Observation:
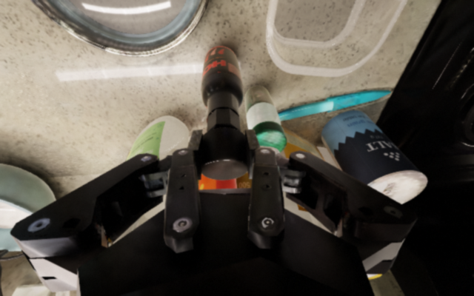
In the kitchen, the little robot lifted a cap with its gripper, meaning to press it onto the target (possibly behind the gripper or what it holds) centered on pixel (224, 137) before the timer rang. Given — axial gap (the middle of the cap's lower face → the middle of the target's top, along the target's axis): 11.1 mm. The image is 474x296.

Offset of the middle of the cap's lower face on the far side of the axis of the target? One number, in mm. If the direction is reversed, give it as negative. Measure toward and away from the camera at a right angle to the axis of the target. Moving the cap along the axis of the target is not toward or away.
-5.4

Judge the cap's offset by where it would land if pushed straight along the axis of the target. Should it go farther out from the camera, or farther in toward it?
Farther out from the camera, 5.4 mm.

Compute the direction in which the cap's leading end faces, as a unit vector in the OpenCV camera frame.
[-0.05, -0.84, 0.53]

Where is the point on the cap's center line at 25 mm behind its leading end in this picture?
[224, 170]

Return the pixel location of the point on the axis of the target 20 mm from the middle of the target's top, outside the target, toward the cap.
[224, 154]

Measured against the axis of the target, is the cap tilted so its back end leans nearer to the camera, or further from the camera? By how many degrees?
further, 15°

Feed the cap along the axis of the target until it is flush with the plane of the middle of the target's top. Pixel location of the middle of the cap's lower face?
[223, 131]

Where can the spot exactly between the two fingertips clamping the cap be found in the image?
[224, 141]
